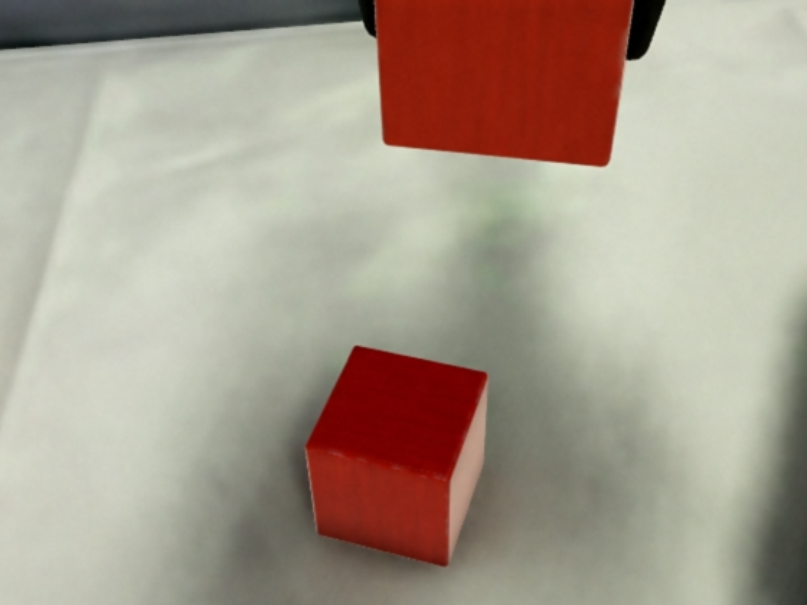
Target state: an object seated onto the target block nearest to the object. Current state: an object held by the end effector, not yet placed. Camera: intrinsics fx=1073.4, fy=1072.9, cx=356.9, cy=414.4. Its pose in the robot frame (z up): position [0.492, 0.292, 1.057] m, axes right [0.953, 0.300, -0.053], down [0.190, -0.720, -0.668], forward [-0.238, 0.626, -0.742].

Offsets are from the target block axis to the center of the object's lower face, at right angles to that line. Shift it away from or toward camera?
Away

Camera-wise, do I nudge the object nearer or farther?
farther
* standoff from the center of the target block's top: 79.9 mm
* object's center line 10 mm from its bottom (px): [513, 31]
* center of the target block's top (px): [398, 407]
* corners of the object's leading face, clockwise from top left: [426, 26], [629, 41], [608, 172], [380, 149]

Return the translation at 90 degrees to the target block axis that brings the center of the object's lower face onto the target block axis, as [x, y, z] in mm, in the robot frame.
[-20.6, 5.6, 0.0]

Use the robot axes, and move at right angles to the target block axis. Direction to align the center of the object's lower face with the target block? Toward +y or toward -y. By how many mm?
+y, 5.6 mm

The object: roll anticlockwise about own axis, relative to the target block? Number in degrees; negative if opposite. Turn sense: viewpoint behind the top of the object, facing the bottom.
5

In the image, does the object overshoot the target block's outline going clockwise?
No.
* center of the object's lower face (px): [510, 93]
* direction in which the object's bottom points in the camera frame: [0.07, 0.63, 0.77]
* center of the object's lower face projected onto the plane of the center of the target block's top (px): [489, 446]

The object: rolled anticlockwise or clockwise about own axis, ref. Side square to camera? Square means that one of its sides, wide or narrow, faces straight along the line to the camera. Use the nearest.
clockwise

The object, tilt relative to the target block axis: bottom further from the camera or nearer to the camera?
further

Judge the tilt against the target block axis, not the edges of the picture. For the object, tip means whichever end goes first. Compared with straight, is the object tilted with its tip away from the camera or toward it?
It's tilted with its tip away from the camera.
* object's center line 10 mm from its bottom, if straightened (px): [513, 29]

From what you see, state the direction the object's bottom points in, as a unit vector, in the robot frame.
[0.00, 0.05, -1.00]
